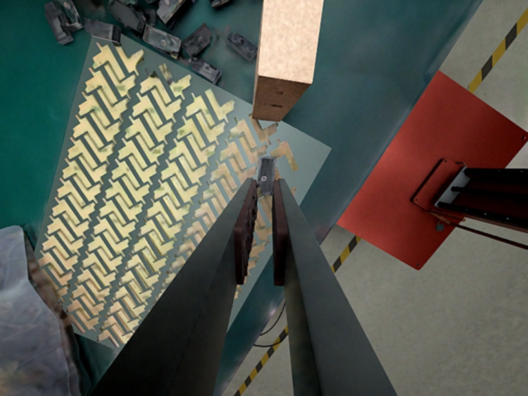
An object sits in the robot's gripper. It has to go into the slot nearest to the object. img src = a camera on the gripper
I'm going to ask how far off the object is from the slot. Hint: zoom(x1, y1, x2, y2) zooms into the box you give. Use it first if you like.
zoom(190, 80, 360, 250)
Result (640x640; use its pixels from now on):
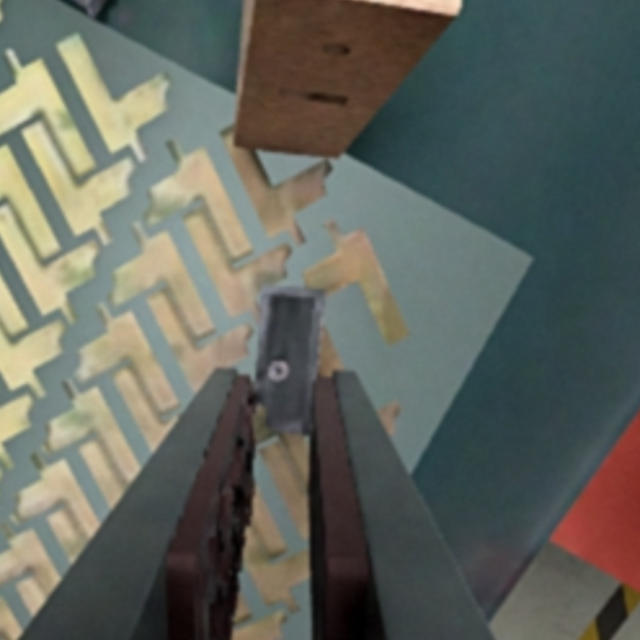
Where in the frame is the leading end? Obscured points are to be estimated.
(293, 286)
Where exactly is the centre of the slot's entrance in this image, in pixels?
(312, 96)
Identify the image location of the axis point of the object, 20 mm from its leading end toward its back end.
(281, 425)
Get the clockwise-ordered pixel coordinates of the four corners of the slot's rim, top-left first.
(279, 87), (349, 97), (344, 105), (277, 95)
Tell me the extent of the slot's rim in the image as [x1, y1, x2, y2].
[277, 87, 349, 105]
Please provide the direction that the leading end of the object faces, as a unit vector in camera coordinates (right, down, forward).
[0.09, -0.98, -0.18]
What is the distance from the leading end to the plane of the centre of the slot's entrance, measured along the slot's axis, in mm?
26 mm
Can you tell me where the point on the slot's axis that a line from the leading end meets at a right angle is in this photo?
(294, 287)
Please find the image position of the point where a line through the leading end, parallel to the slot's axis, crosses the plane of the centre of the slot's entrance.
(313, 88)
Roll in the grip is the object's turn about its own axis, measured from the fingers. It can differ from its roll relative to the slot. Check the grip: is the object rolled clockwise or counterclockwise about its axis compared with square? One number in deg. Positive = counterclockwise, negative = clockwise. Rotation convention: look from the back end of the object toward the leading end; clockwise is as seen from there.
6
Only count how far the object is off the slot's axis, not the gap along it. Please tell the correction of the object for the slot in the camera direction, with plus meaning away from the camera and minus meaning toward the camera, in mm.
+3 mm
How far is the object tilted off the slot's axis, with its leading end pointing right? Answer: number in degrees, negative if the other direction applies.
-1
